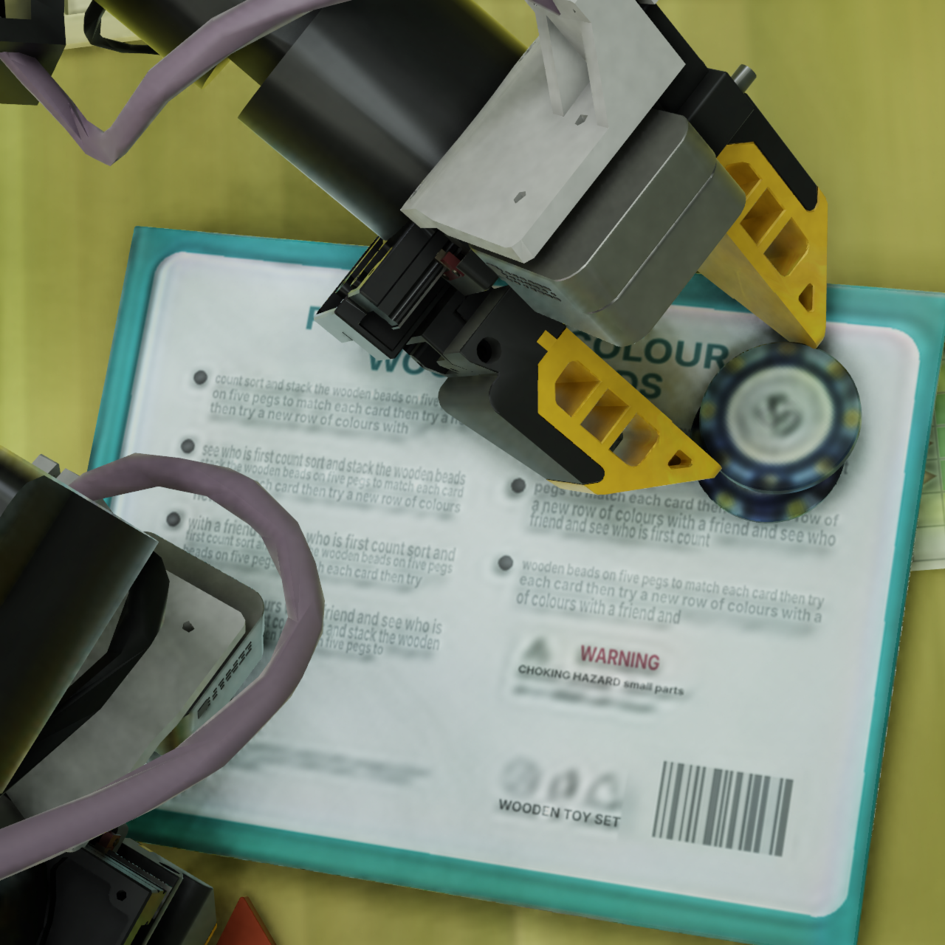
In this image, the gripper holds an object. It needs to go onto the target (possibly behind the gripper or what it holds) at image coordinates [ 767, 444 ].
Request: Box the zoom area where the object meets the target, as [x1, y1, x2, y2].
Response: [625, 240, 945, 560]
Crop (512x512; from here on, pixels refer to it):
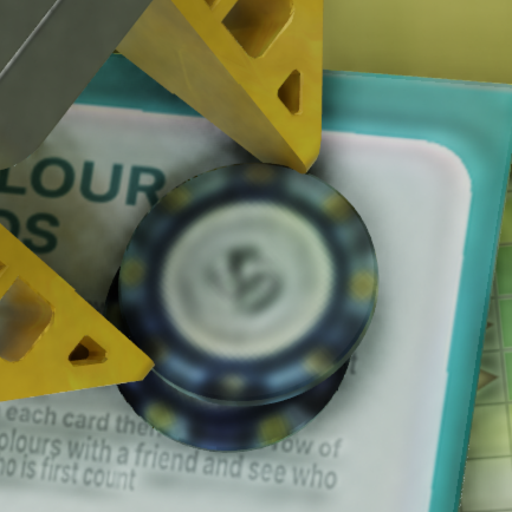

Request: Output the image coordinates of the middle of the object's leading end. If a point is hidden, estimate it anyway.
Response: [248, 286]

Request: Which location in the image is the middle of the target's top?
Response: [227, 326]

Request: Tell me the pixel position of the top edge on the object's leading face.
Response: [249, 169]

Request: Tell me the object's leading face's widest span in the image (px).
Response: 260

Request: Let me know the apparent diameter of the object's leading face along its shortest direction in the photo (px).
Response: 234

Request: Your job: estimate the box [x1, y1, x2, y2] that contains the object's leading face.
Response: [121, 170, 379, 407]

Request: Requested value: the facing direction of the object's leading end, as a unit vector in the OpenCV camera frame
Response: [0.28, 0.35, 0.89]

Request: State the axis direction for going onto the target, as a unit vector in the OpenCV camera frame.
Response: [0.16, 0.16, 0.97]

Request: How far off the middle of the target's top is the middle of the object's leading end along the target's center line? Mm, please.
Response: Can't tell exactly when looking along the axis: probably 1 to 51 mm. A side view would help.

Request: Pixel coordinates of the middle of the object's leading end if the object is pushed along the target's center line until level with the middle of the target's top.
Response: [248, 303]

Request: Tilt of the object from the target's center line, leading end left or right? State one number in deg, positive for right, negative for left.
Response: 7.5

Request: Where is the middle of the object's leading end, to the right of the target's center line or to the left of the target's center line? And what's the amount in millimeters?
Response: 3.5 mm right

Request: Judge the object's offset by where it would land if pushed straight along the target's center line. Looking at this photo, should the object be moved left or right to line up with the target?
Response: It should be moved left.

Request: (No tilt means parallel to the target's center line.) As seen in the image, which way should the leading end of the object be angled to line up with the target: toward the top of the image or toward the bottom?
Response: top

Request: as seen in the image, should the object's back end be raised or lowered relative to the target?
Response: it should be lowered.

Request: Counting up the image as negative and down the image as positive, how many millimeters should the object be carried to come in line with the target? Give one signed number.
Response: +3.6 mm

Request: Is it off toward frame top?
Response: Yes
